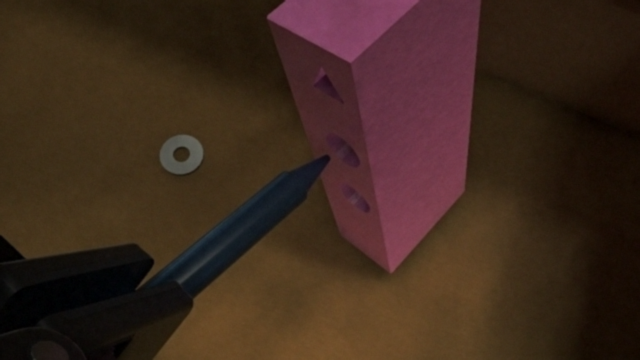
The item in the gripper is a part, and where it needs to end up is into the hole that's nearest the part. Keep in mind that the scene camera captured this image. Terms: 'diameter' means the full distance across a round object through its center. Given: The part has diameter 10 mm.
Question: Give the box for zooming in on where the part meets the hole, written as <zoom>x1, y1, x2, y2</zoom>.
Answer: <zoom>220, 80, 380, 240</zoom>
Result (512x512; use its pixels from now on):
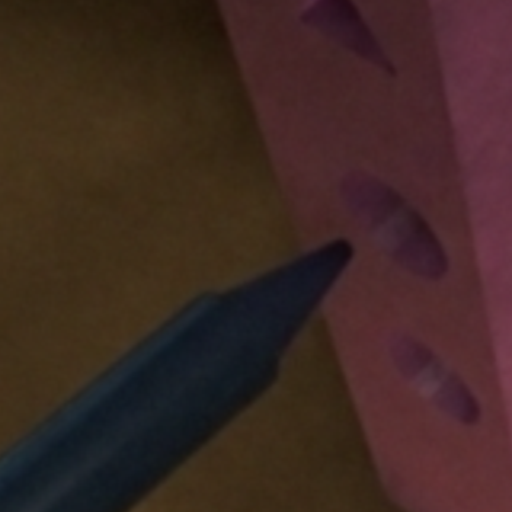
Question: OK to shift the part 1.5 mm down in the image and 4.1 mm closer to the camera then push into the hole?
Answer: Not yet. Tilt the part's tail end 3° down in the image and 13° farther from the camera, pivoting on its leading end. Then make that move, and slide it straight in.
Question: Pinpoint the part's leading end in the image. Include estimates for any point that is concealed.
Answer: (347, 246)
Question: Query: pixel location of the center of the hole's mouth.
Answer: (393, 225)
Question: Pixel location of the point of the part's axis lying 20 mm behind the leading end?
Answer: (188, 379)
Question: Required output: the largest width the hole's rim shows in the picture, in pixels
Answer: 147
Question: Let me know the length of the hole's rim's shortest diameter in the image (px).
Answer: 52
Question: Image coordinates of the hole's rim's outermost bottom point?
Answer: (444, 278)
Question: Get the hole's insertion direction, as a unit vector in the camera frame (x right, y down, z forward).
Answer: [0.68, -0.67, 0.29]
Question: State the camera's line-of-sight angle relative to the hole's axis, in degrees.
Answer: 69
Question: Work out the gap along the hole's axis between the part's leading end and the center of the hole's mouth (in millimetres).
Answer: 2.9
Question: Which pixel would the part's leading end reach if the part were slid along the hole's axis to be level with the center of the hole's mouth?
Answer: (368, 225)
